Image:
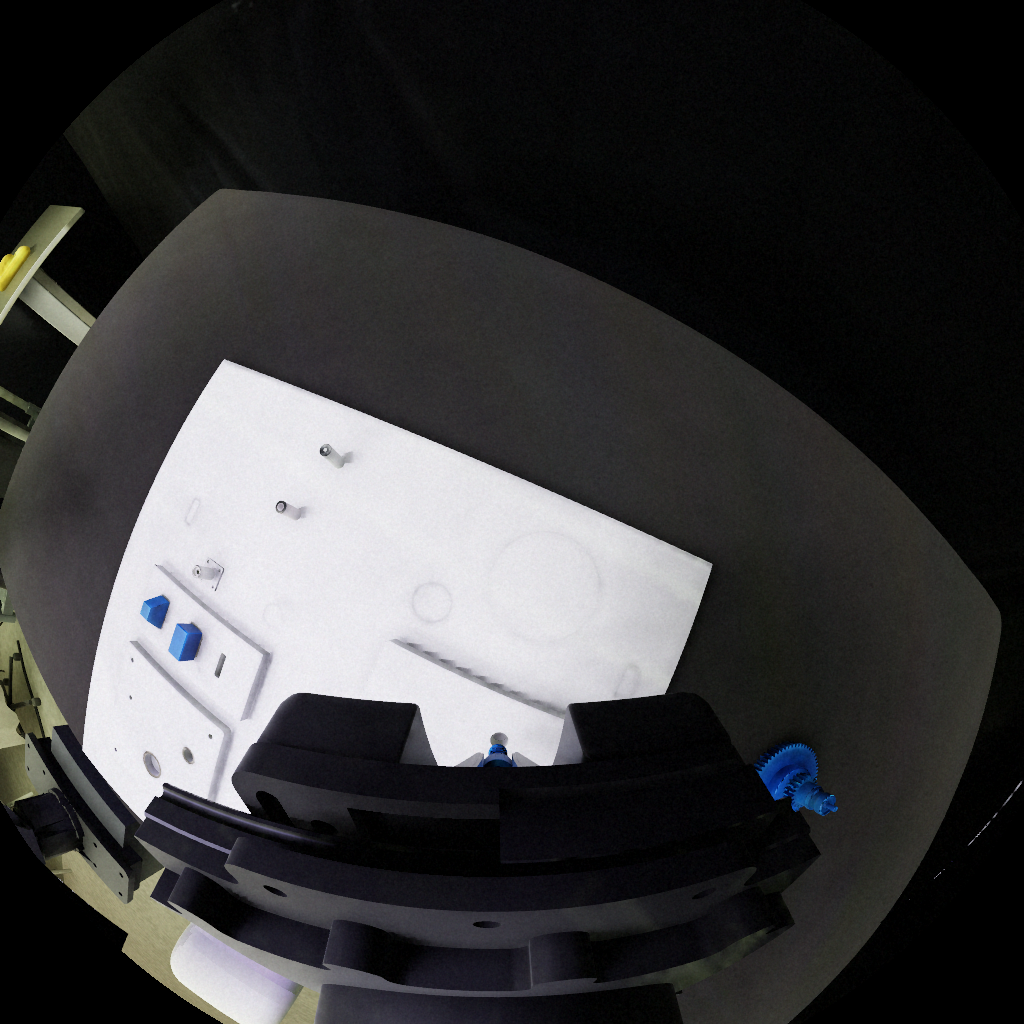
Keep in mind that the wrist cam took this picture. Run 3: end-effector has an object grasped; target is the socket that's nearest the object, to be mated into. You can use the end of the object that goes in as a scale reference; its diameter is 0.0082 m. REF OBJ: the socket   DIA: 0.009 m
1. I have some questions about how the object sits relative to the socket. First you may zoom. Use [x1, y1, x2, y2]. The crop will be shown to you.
[450, 690, 550, 790]
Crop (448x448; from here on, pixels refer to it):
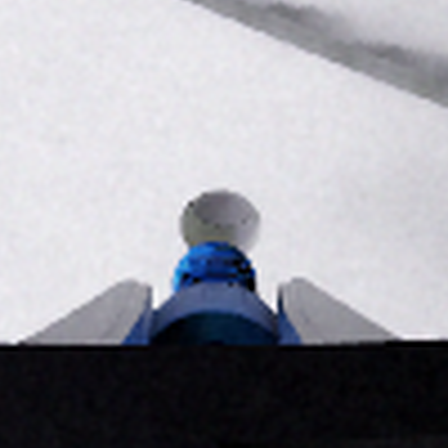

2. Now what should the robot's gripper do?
Tilt the object's tail end 2° further from the camera, pivoting on its leading end. Move the object 5.1 mm further from the camera. Then slide it straight in.
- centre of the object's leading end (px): (214, 278)
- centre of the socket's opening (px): (221, 227)
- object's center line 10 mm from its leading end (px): (214, 310)
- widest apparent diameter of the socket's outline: 79 px
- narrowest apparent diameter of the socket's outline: 71 px
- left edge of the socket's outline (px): (181, 224)
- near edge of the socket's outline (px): (223, 190)
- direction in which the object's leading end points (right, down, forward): [-0.03, 0.27, 0.96]
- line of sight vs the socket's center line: 19°
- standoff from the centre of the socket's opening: 31.7 mm
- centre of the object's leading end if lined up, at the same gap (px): (216, 324)
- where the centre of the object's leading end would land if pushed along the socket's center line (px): (219, 186)
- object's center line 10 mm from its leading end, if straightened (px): (213, 313)
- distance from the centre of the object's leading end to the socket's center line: 5.1 mm
